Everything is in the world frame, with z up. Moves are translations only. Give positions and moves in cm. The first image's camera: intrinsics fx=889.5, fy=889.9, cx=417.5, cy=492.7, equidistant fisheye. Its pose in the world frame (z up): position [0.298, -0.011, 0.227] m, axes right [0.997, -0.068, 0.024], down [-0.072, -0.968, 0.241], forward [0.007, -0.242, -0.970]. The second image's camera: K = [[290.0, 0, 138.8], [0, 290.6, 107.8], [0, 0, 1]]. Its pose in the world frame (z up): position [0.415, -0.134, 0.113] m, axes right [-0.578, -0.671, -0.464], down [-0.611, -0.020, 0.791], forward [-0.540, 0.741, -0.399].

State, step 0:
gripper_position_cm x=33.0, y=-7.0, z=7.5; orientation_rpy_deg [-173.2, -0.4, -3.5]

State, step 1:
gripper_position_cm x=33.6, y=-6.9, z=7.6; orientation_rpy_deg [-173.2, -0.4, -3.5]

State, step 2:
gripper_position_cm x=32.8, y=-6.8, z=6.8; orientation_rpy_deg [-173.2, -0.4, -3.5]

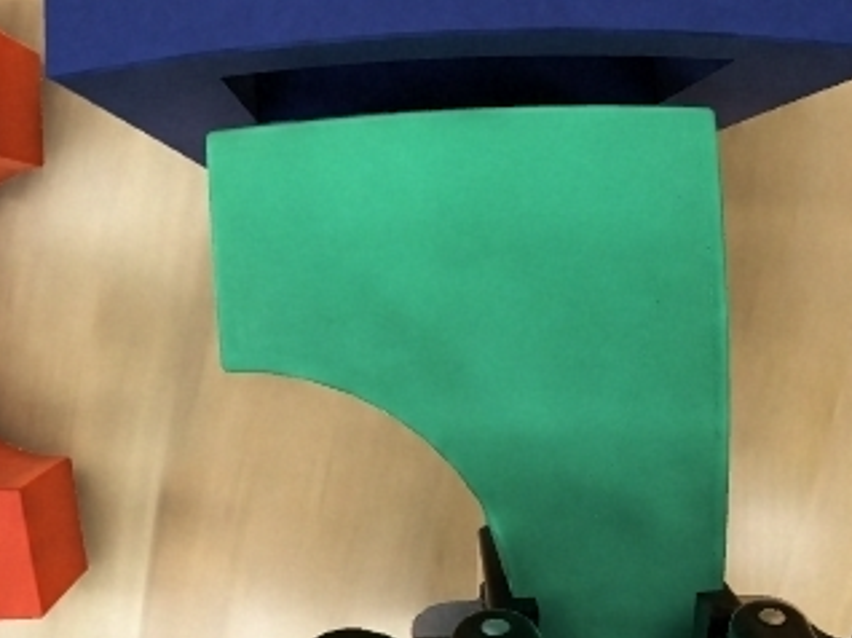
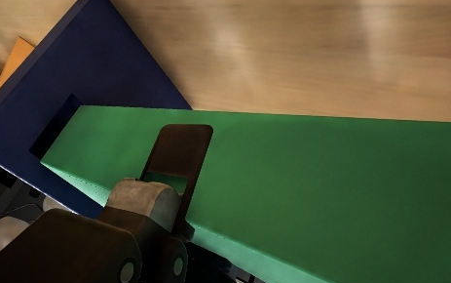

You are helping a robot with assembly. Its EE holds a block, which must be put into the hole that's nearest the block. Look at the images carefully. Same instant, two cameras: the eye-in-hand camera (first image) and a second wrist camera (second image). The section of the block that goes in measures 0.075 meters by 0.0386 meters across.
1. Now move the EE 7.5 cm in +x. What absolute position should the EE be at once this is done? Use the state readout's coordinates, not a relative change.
x=40.3, y=-6.8, z=6.8
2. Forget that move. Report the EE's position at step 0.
x=33.0, y=-7.0, z=7.5
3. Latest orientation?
[-173.2, -0.4, -3.5]
